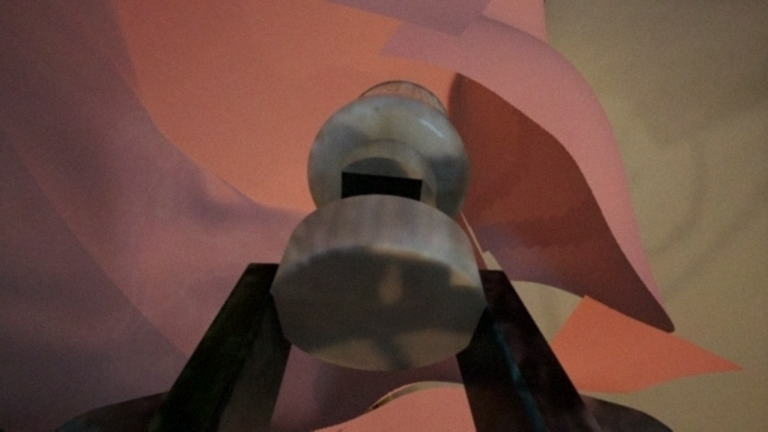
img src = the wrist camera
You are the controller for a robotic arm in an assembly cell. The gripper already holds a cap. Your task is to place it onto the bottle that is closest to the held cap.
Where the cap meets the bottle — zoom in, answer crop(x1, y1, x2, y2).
crop(190, 72, 550, 432)
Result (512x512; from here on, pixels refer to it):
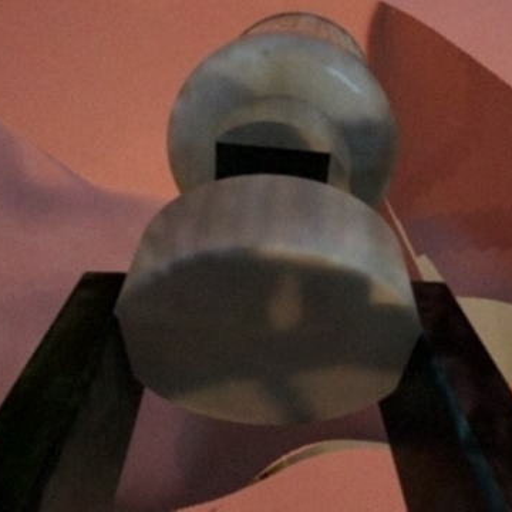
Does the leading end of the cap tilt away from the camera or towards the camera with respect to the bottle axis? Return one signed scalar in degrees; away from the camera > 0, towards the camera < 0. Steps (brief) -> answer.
Leading end at (269, 281)
10 mm back along its center line: (266, 340)
If it were straight, that would be at (262, 327)
The difference has a component of 13.4 px away from the camera
At about 5.96 px/mm, that's 13.4 / 5.96 = 2.2 mm
Its back end leans asin(2.2 / 10) = 13° that way, so its leading end points towards the camera
Answer: -13
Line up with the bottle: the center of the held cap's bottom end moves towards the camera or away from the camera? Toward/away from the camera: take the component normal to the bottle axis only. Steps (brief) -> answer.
Leading end at (269, 281), bottle at (269, 199)
Gap along the axis ≈ 23.1 mm
Pushed straight on, it lands at (280, 210)
Its miss has a component of 8.6 px away from the camera
Scale that way ≈ 4.68 px/mm
Offset = 8.6 / 4.68 = 1.8 mm
Answer: Towards
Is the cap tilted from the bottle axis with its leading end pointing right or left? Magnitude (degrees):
Left, 5°
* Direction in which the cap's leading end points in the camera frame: [0.03, -0.64, 0.77]
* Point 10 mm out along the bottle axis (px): (264, 225)
